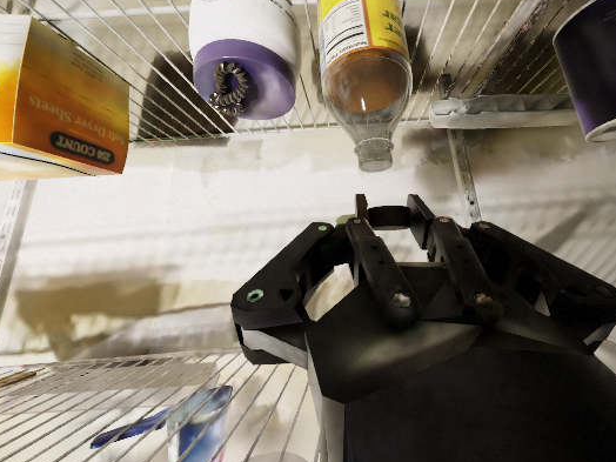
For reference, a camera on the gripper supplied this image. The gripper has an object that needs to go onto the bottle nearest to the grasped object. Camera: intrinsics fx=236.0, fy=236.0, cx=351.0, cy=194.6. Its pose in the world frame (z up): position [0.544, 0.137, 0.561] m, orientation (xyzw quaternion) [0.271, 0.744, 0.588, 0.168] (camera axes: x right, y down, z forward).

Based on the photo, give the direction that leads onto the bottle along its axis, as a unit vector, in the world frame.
[0.00, 0.00, -1.00]
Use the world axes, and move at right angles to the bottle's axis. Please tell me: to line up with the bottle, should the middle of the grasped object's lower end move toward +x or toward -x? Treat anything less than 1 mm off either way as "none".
+x
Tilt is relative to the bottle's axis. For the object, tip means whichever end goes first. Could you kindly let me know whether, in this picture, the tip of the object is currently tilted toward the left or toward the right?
The tip is tilted toward the right.
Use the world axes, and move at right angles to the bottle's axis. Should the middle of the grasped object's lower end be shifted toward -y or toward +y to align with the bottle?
-y
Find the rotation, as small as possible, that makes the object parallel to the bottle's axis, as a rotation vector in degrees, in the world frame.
[-2, -3, 0]
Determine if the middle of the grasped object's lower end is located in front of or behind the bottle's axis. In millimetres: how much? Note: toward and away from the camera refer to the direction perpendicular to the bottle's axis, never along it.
Can't tell exactly from this view: probably between 5.0 mm in front and 5.0 mm behind. A closer look or another angle would help.
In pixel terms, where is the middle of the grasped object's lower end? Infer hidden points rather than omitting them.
[388, 209]
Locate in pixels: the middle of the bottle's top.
[375, 167]
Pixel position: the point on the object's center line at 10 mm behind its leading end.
[388, 224]
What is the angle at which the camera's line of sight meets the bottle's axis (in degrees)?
69 degrees
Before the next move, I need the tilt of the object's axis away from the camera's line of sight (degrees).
79 degrees
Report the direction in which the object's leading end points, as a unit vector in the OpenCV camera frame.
[-0.01, -0.97, 0.25]
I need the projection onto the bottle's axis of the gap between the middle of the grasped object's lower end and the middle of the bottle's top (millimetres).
31.2 mm
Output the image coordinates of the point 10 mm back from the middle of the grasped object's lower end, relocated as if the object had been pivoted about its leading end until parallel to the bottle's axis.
[389, 224]
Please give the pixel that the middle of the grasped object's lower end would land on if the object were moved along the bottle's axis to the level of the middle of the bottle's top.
[383, 167]
